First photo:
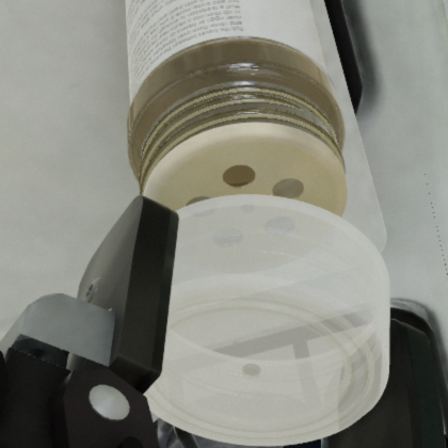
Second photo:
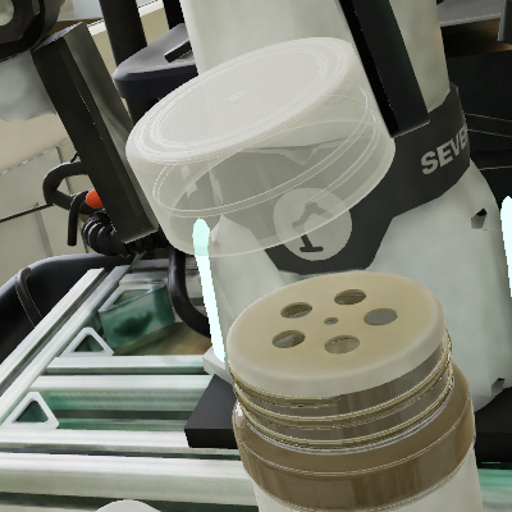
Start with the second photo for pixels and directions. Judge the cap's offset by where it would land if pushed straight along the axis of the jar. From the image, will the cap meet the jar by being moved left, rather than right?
No
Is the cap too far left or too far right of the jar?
left
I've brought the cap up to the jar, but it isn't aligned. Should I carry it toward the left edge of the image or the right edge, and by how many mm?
The right edge, 4.2 mm
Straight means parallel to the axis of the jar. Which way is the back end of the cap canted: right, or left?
It's canted left.
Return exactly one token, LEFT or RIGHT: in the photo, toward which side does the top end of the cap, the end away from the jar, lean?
LEFT
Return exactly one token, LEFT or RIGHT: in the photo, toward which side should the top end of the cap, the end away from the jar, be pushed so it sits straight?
RIGHT
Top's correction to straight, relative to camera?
5.8° away from the camera.
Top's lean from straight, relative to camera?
5.8° toward the camera.
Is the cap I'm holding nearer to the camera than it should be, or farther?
It's farther than it should be.
